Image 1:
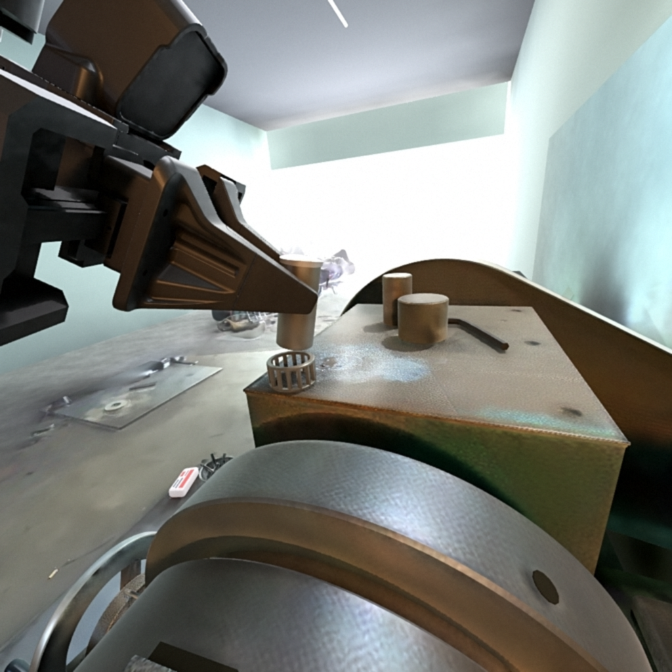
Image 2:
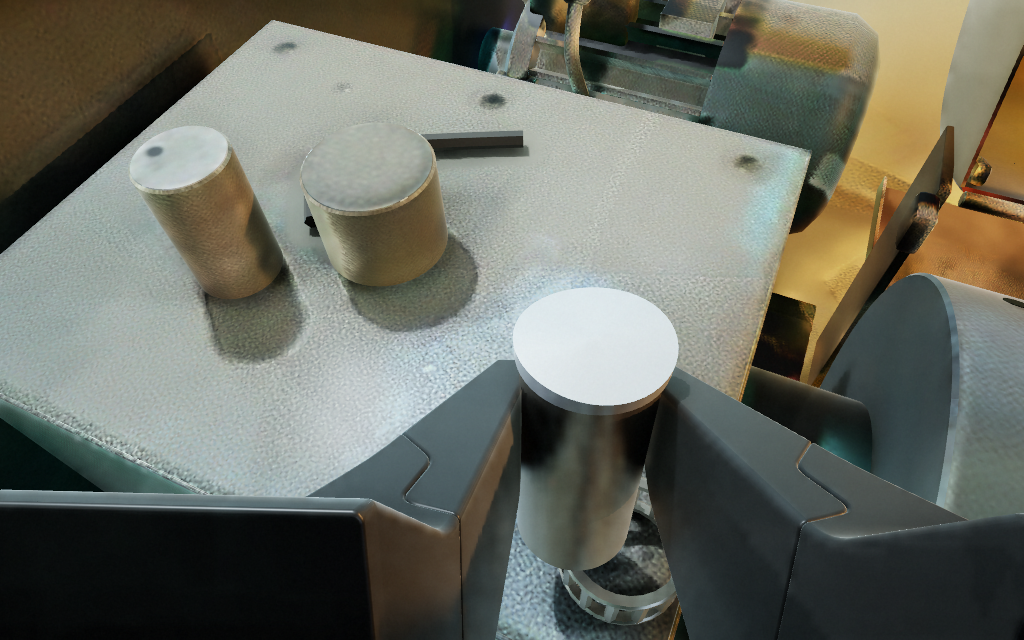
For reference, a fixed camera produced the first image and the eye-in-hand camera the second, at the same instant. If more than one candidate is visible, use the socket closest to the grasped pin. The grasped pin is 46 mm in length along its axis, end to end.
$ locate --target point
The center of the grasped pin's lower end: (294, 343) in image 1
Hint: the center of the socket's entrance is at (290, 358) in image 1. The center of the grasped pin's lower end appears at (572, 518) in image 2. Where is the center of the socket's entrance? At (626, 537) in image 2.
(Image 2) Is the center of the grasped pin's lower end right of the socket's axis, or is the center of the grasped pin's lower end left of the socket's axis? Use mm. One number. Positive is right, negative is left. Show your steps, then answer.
Bottom at (572, 518), socket at (626, 537)
Gap along the axis ≈ 4.6 mm
Pushed straight in, it lands at (571, 527)
Its miss has a component of 56.2 px left
Scale that way ≈ 5.58 px/mm
Offset = 56.2 / 5.58 = 10.1 mm
Final answer: -10.1
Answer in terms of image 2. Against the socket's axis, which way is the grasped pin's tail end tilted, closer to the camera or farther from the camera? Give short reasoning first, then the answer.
If it were straight, the grasped pin would be seen about 19° from end-on
It's seen about 30° from end-on
Its tail end leans 30 - 19 = 11° farther from the camera, so its bottom points closer to the camera
Final answer: farther
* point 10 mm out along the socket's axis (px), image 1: (288, 340)
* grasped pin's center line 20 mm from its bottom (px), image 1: (297, 308)
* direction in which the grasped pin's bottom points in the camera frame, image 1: [-0.12, 0.94, 0.33]
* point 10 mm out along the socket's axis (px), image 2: (633, 518)
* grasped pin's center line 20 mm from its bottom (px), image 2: (580, 453)
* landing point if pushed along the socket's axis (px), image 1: (295, 351)
